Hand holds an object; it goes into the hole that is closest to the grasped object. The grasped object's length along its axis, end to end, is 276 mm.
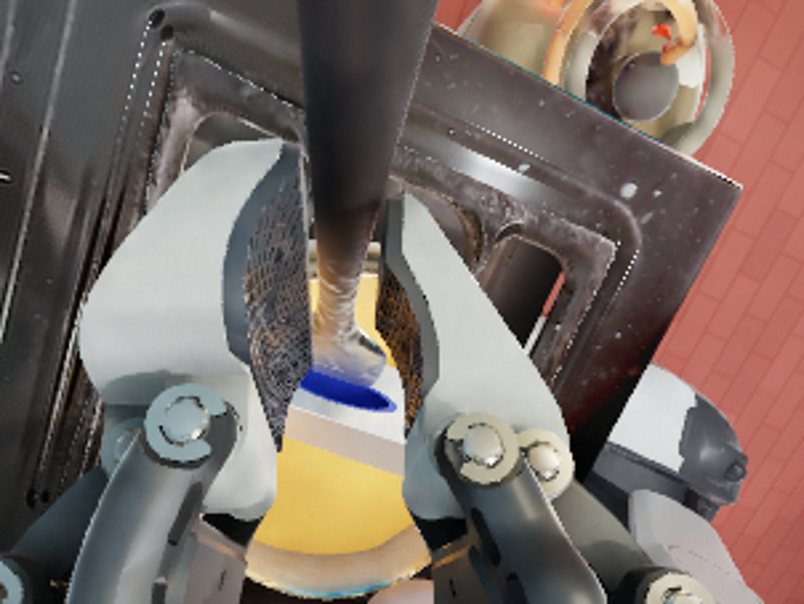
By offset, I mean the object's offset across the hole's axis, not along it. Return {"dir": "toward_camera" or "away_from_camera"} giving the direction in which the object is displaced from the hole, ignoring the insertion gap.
{"dir": "away_from_camera"}
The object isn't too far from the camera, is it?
Yes, it is.
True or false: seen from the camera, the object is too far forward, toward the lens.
False
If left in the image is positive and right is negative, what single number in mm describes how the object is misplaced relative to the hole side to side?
+5.0 mm
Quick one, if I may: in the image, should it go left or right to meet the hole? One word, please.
right
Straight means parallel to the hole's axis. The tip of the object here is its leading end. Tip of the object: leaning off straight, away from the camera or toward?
Away
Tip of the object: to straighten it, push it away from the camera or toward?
Toward
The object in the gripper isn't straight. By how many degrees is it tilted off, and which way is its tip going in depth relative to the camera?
8°, tip away from the camera
